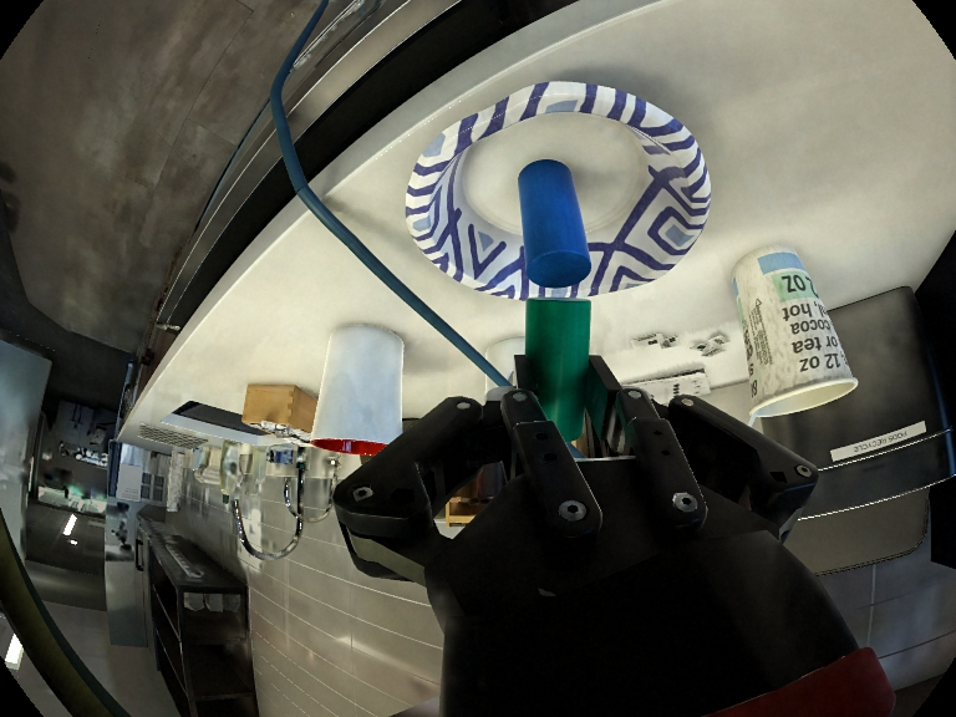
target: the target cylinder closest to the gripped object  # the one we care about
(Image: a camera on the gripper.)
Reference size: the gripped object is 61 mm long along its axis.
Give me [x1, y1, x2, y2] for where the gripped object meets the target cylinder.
[380, 160, 660, 440]
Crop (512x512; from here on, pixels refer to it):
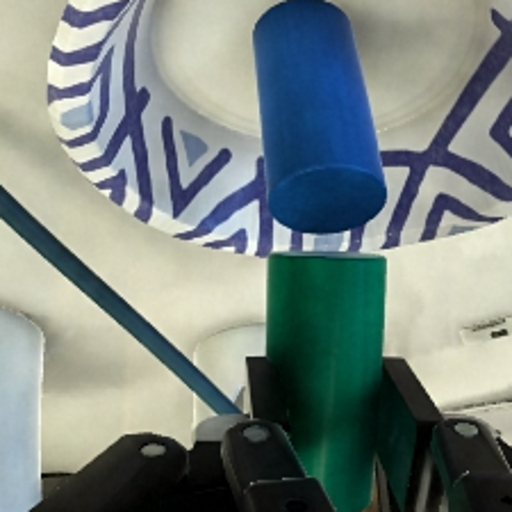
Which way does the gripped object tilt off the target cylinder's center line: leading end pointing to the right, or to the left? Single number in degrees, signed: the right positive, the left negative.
+8
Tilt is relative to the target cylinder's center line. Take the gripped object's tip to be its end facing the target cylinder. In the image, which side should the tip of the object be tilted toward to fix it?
Left
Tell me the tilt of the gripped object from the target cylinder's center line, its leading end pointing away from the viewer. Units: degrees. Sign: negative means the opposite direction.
-33
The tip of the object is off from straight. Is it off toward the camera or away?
toward
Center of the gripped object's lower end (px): [327, 253]
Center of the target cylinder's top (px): [328, 204]
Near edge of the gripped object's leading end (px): [321, 256]
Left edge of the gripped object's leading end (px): [267, 251]
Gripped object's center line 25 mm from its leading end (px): [323, 358]
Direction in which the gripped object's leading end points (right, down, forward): [0.00, -0.98, -0.21]
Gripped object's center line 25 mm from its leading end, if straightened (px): [336, 352]
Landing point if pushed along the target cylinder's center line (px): [321, 209]
